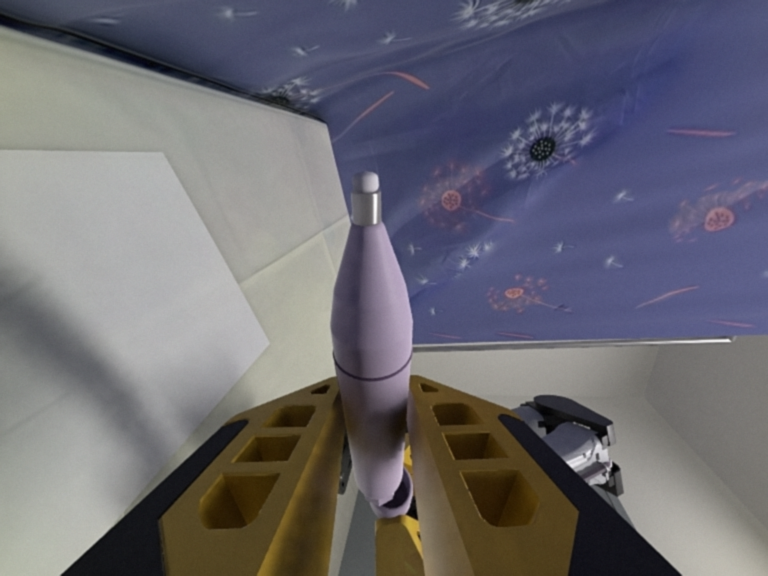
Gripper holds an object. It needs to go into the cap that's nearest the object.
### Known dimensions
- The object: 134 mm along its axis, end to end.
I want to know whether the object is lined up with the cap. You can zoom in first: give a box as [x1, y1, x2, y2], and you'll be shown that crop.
[300, 400, 430, 530]
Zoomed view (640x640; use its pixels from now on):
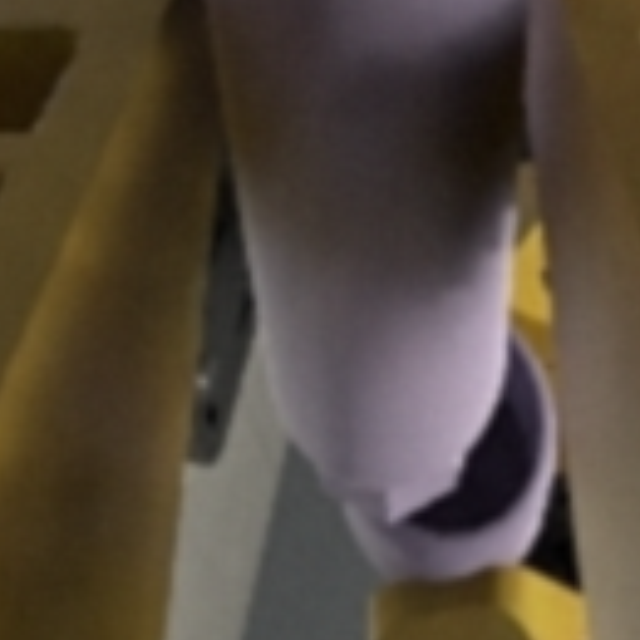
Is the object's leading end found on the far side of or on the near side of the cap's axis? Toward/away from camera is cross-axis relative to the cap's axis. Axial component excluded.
Near side
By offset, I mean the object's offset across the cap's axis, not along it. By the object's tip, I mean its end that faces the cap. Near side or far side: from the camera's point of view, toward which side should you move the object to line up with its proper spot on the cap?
Far side
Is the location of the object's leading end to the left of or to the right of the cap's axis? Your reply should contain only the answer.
Left
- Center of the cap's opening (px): [449, 415]
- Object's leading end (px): [389, 410]
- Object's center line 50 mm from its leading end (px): [376, 125]
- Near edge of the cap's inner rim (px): [438, 535]
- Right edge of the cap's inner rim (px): [542, 432]
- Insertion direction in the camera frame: [-0.04, 0.85, 0.52]
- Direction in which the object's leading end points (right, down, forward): [0.01, 0.85, 0.53]
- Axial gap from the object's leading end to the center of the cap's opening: 0.34 cm
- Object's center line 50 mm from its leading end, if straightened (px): [411, 121]
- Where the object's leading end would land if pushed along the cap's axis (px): [388, 425]
